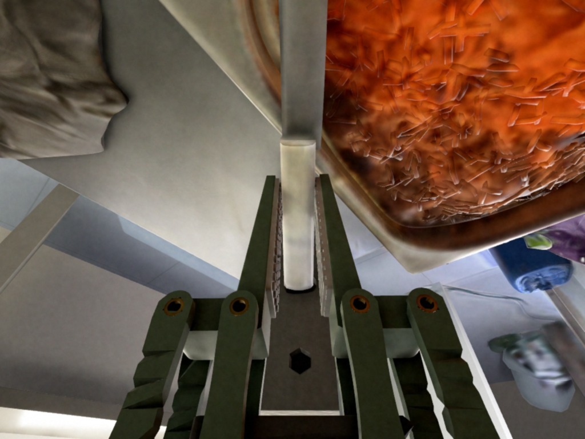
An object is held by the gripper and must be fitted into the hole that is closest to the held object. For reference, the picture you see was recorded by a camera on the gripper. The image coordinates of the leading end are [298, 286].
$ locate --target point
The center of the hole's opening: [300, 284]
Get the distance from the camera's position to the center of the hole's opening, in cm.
22.3 cm
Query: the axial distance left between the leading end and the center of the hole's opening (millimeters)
10.7 mm
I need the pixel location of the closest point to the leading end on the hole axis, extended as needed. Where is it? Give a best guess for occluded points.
[298, 277]
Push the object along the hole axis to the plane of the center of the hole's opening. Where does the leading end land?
[300, 293]
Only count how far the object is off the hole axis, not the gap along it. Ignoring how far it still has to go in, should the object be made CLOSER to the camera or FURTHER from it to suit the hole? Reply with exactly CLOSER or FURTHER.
FURTHER
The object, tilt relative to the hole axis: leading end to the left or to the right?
left
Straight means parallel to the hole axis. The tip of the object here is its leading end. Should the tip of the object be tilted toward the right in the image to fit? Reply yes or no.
yes
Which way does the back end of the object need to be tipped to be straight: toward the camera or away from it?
The back end needs to be tipped toward the camera.
